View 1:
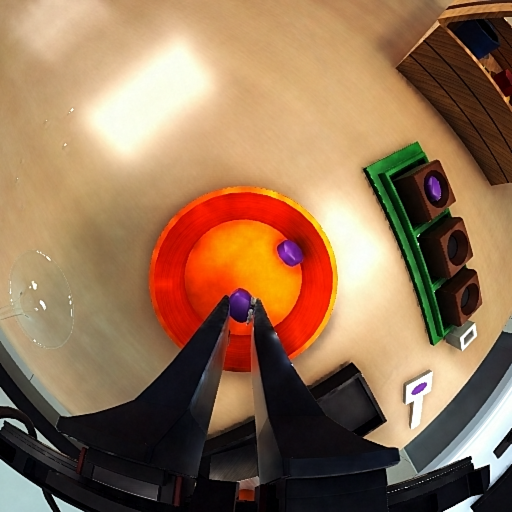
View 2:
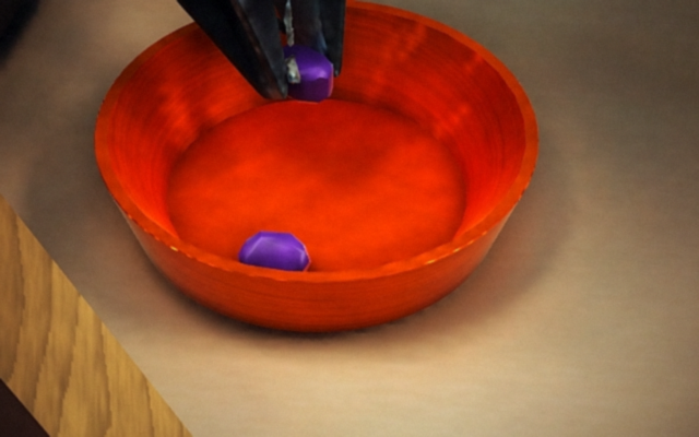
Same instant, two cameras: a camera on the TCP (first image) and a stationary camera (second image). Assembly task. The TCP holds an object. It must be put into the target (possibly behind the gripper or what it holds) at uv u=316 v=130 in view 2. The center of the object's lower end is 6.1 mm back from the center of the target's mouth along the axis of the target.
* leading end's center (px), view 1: [241, 302]
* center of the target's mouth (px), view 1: [244, 286]
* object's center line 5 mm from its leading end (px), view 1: [240, 305]
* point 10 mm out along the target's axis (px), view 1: [244, 290]
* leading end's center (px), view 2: [301, 91]
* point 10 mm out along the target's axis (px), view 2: [316, 94]
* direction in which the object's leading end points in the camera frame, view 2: [-0.04, 0.80, 0.60]
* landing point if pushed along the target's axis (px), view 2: [301, 113]
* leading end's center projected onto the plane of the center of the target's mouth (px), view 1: [241, 299]
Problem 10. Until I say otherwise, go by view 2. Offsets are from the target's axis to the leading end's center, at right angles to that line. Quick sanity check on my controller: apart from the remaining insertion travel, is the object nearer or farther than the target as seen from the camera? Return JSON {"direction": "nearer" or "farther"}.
{"direction": "farther"}
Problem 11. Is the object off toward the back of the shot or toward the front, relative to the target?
Toward the back
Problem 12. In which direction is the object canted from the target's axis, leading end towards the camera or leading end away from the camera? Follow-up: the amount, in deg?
towards, 4°
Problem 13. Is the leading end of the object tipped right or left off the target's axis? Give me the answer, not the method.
left
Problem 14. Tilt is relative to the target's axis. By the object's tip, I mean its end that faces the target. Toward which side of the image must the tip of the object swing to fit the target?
Right
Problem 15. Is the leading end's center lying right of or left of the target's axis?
left
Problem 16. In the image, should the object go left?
No
